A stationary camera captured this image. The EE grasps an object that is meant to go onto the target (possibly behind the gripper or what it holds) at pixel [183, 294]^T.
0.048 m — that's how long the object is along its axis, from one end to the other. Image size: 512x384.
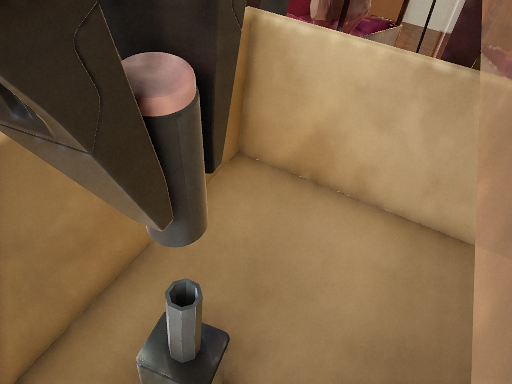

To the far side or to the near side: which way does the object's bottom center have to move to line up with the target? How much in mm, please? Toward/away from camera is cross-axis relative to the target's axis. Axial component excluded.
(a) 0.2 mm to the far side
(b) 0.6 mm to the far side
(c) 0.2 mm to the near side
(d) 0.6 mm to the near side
d

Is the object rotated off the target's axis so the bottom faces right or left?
Right

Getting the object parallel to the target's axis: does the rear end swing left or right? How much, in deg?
Right, 4.5°

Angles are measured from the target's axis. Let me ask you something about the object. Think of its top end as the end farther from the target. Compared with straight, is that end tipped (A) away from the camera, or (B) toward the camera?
B

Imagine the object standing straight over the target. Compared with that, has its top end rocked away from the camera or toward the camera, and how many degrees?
Toward the camera, 8.1 degrees.
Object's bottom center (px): [177, 220]
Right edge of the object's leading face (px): [208, 218]
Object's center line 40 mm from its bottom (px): [157, 104]
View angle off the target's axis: 32.4°
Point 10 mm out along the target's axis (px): [183, 277]
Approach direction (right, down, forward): [-0.12, 0.74, 0.66]
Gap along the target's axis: 36.1 mm
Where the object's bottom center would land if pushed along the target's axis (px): [179, 292]
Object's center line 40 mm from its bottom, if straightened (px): [174, 88]
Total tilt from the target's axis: 9.3°
